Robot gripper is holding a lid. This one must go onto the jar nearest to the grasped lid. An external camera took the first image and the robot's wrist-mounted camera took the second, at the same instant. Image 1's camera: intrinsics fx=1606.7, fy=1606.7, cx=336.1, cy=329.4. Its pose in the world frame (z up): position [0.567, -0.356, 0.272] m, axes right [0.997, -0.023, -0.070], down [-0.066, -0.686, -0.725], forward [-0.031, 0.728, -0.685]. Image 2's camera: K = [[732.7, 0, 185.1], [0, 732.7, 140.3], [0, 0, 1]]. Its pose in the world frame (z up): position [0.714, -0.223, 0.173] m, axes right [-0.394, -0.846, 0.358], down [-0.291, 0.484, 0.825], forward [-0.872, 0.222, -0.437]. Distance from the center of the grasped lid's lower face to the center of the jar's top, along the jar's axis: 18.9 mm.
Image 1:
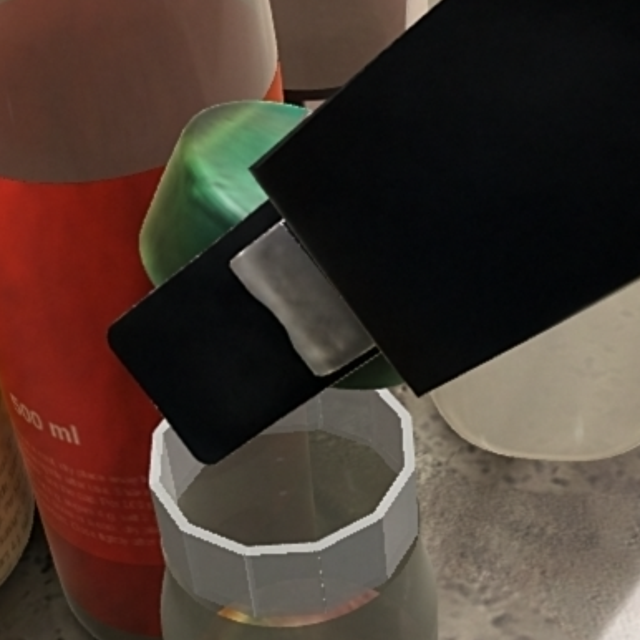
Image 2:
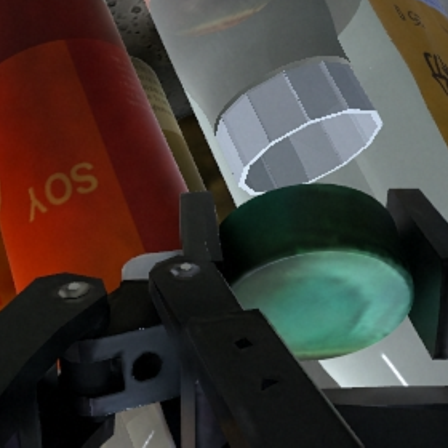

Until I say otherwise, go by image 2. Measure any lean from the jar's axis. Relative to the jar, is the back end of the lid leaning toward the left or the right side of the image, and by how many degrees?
Toward the left side, 11 degrees
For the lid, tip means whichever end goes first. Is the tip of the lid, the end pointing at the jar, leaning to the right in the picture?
Yes
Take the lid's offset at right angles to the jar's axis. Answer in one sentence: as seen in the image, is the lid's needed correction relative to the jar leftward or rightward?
Its needed correction is rightward.
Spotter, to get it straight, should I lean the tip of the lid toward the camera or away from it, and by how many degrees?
Toward the camera, 25°
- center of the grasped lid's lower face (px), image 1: [287, 291]
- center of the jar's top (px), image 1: [281, 449]
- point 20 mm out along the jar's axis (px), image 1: [267, 343]
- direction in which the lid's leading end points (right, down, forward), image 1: [-0.38, 0.77, 0.52]
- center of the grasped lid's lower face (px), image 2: [301, 245]
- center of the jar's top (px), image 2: [310, 154]
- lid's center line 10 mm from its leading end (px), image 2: [308, 281]
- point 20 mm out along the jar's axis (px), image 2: [349, 229]
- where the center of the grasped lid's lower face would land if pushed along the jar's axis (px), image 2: [267, 174]
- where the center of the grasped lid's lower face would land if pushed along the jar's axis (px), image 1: [299, 391]
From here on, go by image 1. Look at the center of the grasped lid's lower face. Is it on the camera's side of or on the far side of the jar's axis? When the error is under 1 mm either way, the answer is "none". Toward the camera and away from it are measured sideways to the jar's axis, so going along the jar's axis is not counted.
far side
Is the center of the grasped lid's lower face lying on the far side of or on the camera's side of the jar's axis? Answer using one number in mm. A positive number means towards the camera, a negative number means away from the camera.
-10.6
